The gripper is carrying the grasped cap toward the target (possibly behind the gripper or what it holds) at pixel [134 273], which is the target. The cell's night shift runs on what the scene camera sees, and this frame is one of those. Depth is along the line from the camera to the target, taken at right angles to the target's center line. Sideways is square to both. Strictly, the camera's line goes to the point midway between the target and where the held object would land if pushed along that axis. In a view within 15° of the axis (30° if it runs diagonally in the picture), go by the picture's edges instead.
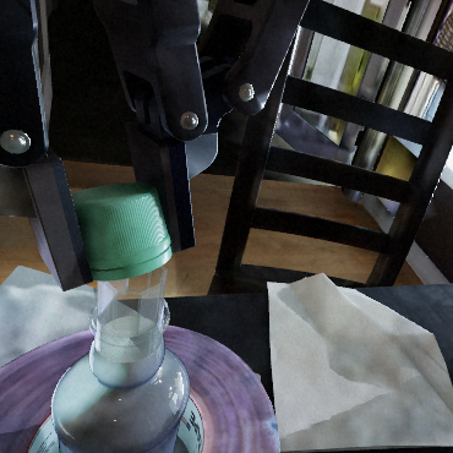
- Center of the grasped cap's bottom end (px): (129, 262)
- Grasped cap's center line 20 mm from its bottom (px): (111, 200)
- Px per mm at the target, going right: 3.4
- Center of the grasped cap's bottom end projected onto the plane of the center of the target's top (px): (128, 280)
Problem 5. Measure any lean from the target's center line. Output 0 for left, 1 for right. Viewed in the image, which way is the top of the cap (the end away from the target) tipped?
0
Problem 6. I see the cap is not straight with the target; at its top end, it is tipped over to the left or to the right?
It is tipped to the left.
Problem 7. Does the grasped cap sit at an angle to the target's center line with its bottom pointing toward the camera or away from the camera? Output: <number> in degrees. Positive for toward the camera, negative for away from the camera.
19
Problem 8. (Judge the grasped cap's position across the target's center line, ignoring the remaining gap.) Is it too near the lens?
Yes
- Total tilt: 25°
